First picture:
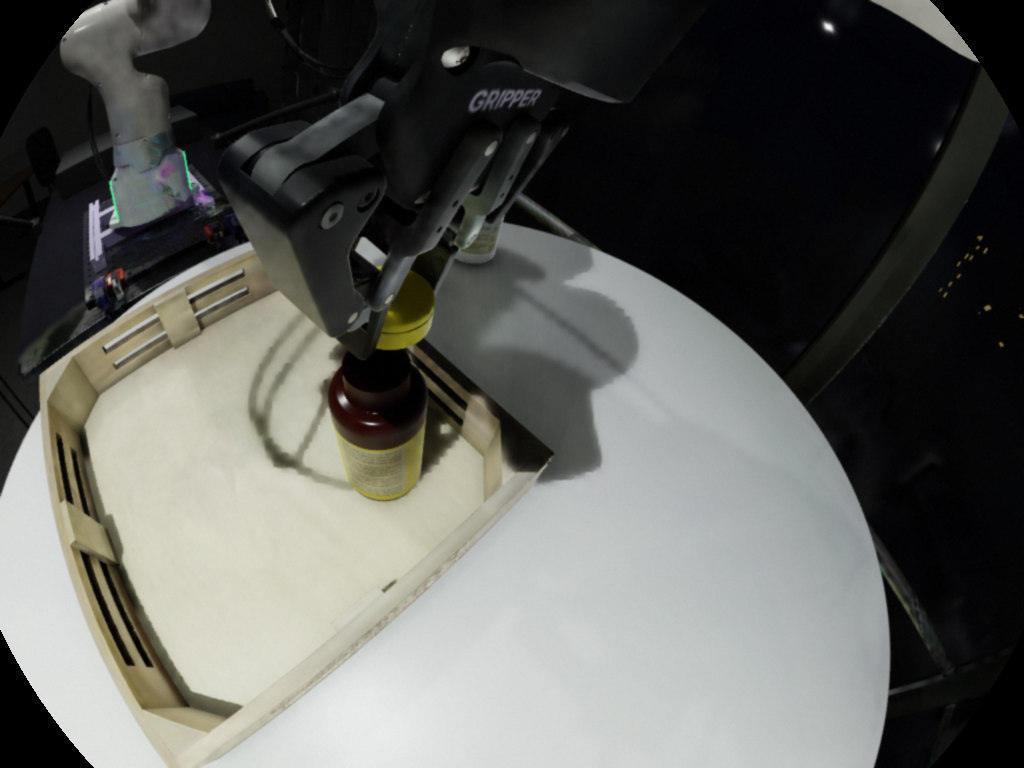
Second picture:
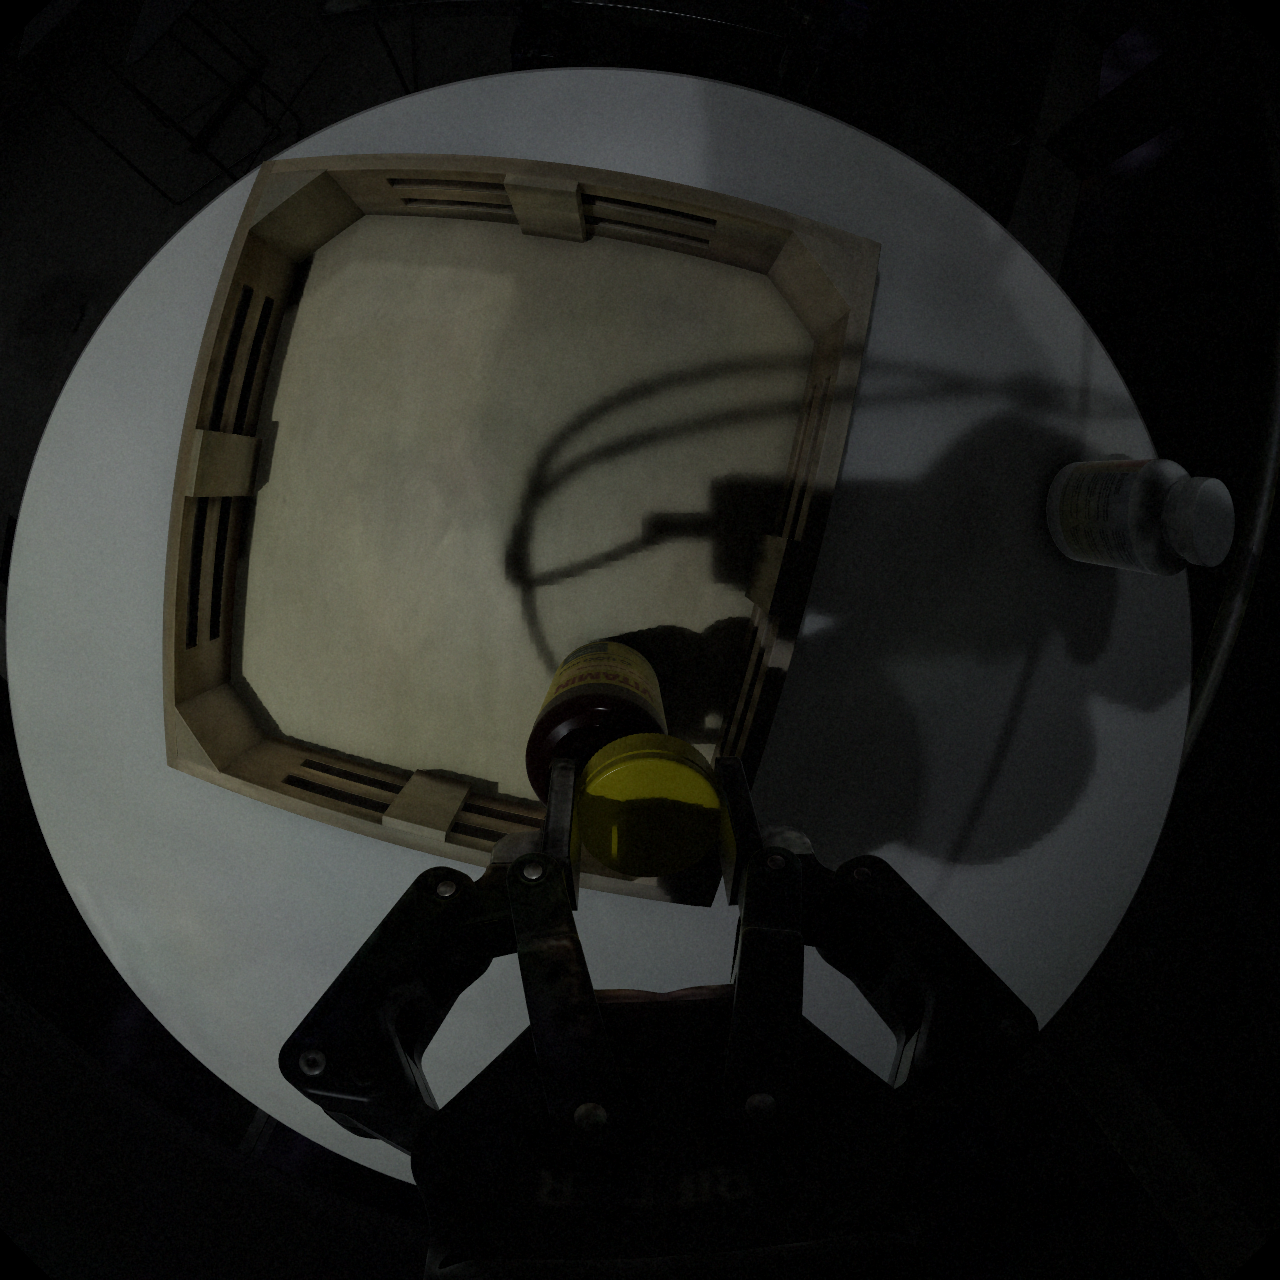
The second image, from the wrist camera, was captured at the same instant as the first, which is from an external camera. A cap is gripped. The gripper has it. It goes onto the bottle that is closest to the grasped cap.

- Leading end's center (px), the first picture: (388, 316)
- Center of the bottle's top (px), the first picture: (376, 364)
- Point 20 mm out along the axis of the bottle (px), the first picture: (375, 332)
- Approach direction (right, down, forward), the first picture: [-0.24, 0.61, 0.75]
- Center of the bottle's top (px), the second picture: (595, 791)
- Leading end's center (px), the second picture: (647, 794)
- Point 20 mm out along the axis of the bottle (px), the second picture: (592, 822)
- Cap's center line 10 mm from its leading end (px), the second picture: (649, 814)
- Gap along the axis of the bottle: 15 mm
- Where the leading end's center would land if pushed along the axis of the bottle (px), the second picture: (646, 773)
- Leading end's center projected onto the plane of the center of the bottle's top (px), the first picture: (388, 338)
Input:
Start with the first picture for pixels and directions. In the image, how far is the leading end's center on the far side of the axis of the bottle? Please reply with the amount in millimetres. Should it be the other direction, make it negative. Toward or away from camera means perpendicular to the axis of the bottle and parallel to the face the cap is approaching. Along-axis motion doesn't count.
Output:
16
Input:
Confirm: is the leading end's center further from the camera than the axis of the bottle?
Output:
Yes
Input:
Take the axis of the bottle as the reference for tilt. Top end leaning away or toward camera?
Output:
toward
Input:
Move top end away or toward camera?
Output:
away
